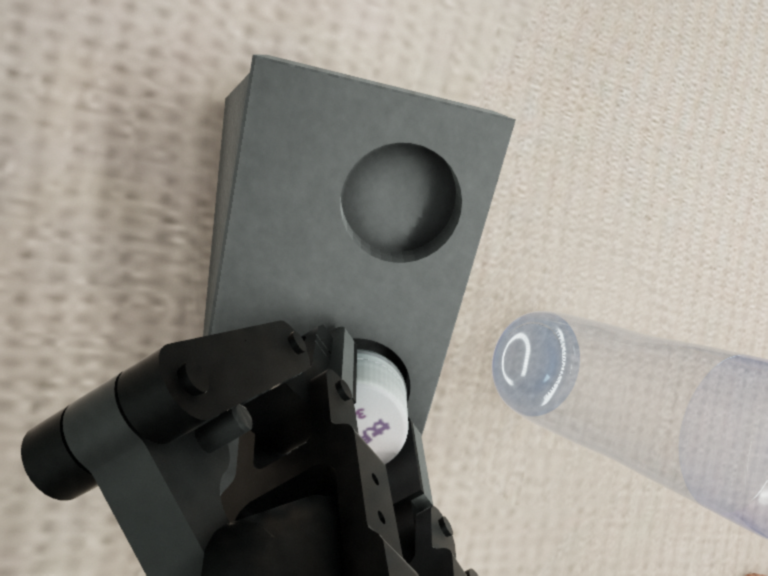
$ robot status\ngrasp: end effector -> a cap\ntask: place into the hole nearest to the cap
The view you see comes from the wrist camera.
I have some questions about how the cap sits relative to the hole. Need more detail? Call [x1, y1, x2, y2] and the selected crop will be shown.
[250, 280, 460, 490]
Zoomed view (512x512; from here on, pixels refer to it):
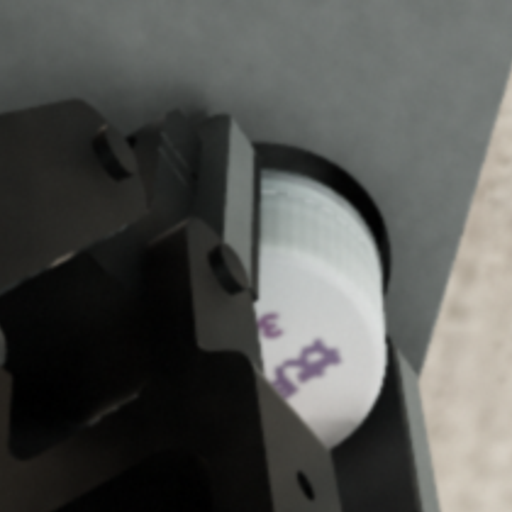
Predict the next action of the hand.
It's lined up and straight, so slide it straight in.
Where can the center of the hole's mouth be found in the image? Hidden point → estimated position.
(256, 265)
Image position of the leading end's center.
(258, 279)
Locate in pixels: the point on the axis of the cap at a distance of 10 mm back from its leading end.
(257, 321)
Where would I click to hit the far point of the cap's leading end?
(260, 385)
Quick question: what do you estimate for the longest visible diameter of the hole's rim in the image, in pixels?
269 px
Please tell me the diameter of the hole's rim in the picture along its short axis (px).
238 px
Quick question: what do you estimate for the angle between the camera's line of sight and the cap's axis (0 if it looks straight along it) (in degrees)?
29.9 deg
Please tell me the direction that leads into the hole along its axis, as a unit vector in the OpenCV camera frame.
[-0.05, -0.34, 0.94]
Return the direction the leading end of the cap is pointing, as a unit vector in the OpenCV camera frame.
[-0.04, -0.35, 0.94]
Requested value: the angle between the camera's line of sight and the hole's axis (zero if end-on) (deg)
29.0 deg
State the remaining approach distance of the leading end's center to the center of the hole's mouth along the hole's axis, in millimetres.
3.1 mm
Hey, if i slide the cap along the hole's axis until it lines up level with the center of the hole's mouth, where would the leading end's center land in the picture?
(257, 267)
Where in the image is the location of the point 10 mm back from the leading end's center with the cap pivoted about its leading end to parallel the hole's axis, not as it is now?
(258, 320)
